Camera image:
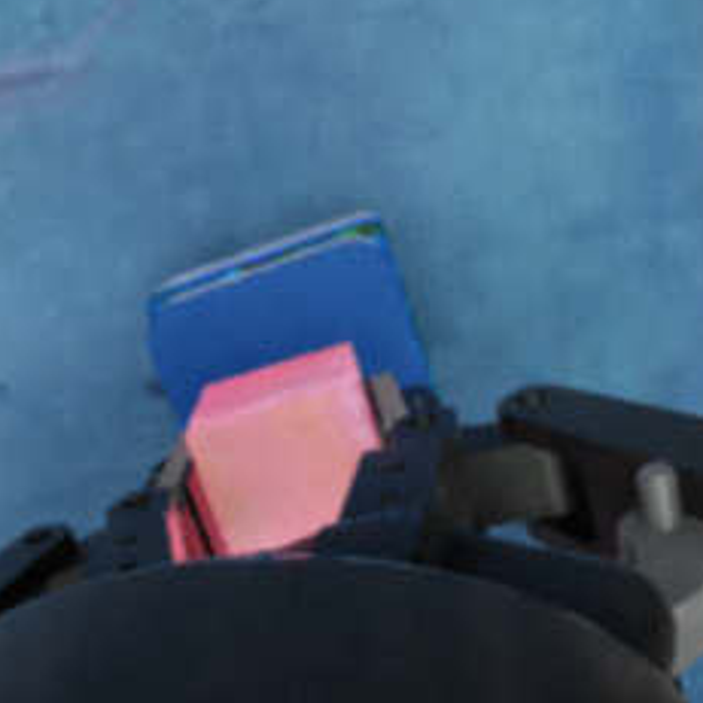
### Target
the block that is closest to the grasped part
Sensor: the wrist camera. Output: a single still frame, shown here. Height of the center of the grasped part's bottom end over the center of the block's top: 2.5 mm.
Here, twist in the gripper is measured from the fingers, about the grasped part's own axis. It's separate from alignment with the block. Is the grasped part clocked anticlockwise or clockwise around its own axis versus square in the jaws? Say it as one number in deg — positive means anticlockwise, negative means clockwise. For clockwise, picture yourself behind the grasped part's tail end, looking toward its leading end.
0

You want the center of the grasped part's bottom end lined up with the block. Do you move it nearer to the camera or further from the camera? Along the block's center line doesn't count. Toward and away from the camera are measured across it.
nearer

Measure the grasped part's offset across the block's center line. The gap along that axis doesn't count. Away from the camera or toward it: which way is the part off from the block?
away

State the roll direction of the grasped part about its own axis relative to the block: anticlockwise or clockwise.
clockwise

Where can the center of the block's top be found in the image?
(300, 394)

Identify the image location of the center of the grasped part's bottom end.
(299, 433)

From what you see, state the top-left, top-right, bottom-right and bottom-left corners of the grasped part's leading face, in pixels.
(203, 385), (349, 340), (392, 477), (252, 518)

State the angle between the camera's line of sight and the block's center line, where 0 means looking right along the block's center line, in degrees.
16

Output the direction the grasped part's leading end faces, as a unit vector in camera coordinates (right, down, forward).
[0.00, -0.15, 0.99]

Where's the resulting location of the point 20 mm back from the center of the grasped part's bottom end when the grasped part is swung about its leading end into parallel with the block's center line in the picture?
(297, 462)

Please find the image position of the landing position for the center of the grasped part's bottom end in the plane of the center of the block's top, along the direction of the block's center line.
(299, 429)

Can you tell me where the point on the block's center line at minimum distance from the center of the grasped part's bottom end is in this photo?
(300, 397)

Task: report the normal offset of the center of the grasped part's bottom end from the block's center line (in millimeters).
8.8
